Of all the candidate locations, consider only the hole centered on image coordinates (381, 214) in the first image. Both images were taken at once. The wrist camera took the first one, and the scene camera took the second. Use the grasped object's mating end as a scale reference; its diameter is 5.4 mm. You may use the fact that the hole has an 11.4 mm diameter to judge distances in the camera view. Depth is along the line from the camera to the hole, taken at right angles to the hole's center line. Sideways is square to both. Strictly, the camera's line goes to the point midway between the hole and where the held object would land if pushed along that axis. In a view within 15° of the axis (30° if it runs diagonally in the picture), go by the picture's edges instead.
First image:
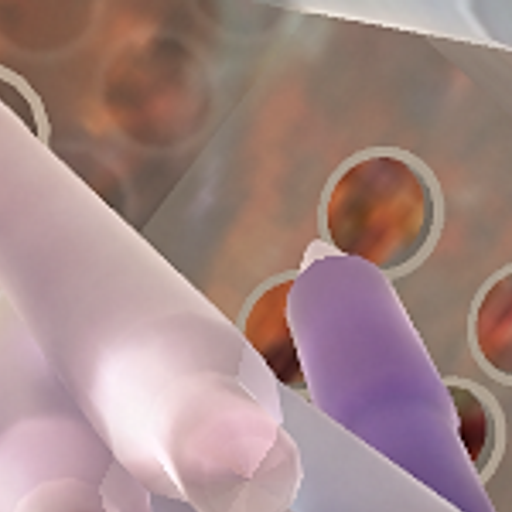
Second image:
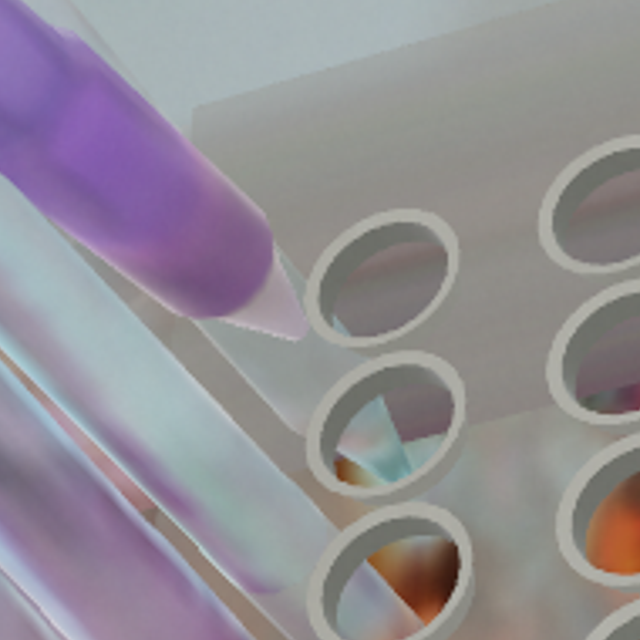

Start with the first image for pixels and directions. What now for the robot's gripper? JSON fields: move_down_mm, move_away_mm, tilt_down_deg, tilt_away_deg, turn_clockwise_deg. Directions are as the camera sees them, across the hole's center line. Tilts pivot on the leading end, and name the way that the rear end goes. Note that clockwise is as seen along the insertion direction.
{"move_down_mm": -5.8, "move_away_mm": 6.3, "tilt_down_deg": -14, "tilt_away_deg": 3, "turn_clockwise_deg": 0}
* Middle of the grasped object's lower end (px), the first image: (315, 246)
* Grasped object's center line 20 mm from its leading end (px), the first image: (347, 322)
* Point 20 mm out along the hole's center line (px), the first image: (451, 247)
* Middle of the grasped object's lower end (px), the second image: (302, 333)
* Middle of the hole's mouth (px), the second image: (381, 277)
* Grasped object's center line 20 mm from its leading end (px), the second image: (186, 234)
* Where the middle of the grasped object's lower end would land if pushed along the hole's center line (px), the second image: (322, 360)
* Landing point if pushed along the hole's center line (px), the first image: (304, 240)
